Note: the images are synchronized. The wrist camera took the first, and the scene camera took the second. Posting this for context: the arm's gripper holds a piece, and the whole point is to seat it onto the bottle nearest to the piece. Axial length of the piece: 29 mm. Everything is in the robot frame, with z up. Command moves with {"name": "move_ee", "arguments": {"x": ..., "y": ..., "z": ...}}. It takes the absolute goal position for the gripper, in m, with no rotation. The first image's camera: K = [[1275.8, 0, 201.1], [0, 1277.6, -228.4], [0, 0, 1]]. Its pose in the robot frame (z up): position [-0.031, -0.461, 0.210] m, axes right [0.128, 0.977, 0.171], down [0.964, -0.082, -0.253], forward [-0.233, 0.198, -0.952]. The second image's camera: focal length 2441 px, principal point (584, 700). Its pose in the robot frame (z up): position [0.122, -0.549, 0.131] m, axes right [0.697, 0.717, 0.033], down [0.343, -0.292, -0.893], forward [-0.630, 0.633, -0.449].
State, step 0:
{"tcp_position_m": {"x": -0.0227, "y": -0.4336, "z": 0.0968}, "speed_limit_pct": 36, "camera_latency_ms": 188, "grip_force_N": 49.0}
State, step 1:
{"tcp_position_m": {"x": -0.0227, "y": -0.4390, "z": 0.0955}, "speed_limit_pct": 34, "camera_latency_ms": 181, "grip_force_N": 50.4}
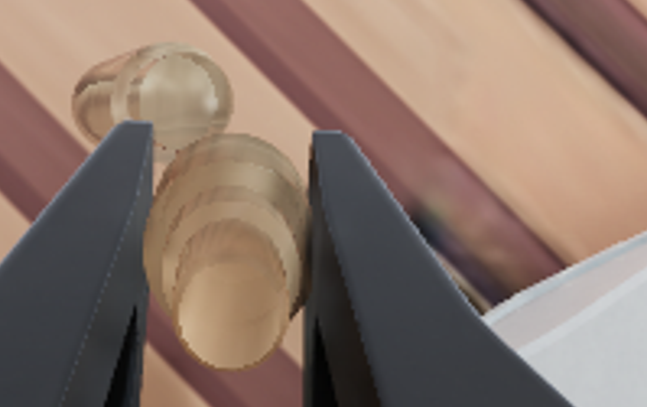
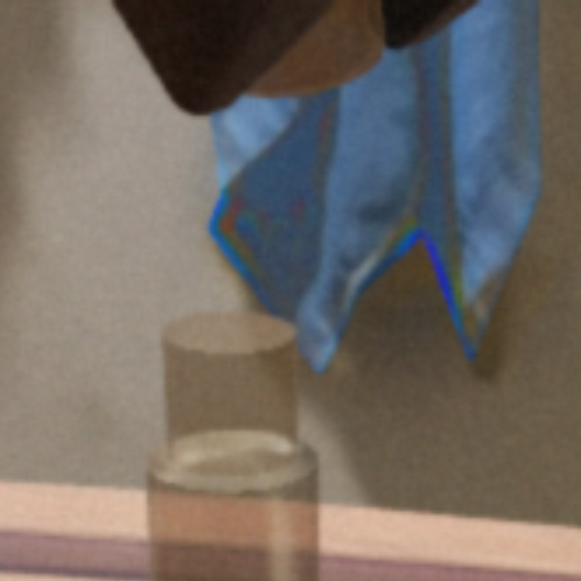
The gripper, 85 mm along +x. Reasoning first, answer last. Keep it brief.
Now at {"x": -0.0227, "y": -0.4390, "z": 0.0955}
Move by {"x": 0.0850, "y": 0.0000, "z": 0.0000}
x: -0.0227 + 0.0850 = 0.0623
y: -0.4390 + 0.0000 = -0.4390
z: 0.0955 + 0.0000 = 0.0955
Answer: {"name": "move_ee", "arguments": {"x": 0.0623, "y": -0.4390, "z": 0.0955}}

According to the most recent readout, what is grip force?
50.4 N
